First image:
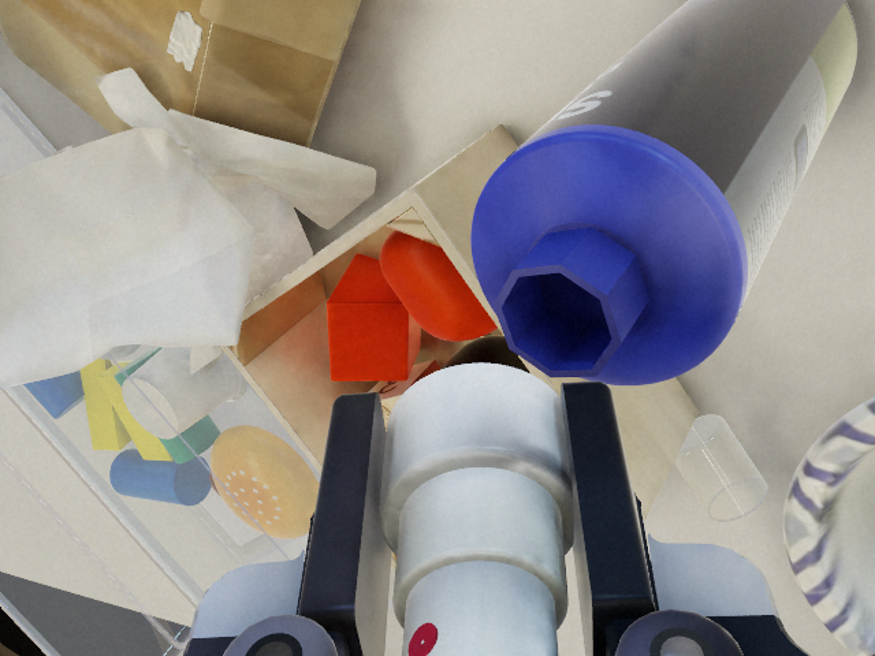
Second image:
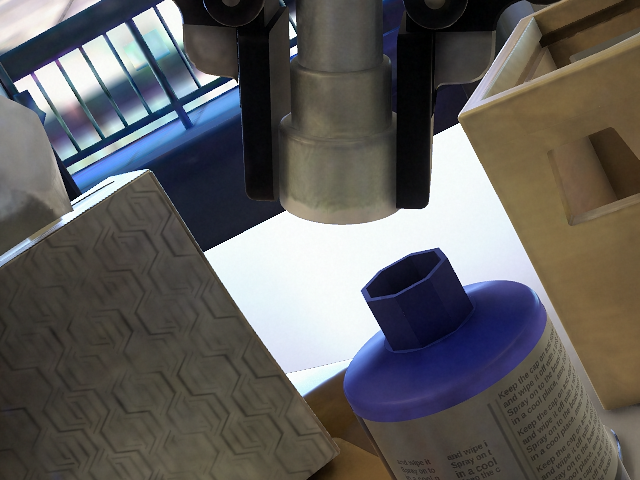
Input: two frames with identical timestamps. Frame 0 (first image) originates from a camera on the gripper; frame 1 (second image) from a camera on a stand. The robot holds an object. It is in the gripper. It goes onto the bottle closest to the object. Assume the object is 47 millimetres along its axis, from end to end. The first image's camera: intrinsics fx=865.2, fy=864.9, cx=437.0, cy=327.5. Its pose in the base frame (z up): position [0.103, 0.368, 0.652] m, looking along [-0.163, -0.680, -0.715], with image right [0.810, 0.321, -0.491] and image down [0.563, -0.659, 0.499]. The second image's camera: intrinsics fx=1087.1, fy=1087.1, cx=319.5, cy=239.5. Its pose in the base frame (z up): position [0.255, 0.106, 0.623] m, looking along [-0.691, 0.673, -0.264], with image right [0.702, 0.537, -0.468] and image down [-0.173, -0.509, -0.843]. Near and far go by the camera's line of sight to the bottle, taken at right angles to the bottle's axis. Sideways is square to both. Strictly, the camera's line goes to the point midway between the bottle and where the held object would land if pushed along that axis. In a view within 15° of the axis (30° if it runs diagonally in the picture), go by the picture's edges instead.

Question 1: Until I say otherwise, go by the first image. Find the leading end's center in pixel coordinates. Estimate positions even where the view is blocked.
[479, 434]

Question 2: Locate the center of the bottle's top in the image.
[555, 324]

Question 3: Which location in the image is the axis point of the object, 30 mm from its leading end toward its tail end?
[483, 604]

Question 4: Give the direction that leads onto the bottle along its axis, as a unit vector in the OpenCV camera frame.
[0.49, -0.50, 0.71]

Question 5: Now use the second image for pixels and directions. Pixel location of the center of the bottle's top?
[403, 273]

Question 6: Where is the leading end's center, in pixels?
[342, 199]

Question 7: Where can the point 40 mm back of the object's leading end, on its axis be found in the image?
[341, 17]

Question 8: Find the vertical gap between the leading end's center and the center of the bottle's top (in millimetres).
23.4 mm

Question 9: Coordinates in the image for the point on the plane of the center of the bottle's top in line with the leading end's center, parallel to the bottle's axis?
[391, 288]

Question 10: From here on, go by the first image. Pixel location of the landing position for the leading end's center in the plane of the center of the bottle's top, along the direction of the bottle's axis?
[542, 352]

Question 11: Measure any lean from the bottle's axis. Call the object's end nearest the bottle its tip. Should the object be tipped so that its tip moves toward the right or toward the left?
Its tip should move toward the right.

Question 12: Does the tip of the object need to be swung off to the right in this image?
Yes.

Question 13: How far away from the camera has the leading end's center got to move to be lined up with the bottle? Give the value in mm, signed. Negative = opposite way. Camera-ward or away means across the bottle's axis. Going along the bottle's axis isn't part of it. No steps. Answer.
-6.5

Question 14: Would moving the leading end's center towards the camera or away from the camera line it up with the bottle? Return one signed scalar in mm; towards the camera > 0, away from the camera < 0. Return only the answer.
+6.5

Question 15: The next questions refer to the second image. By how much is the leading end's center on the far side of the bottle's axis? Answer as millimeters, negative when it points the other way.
-5.4

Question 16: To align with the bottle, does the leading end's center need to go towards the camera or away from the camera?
Away
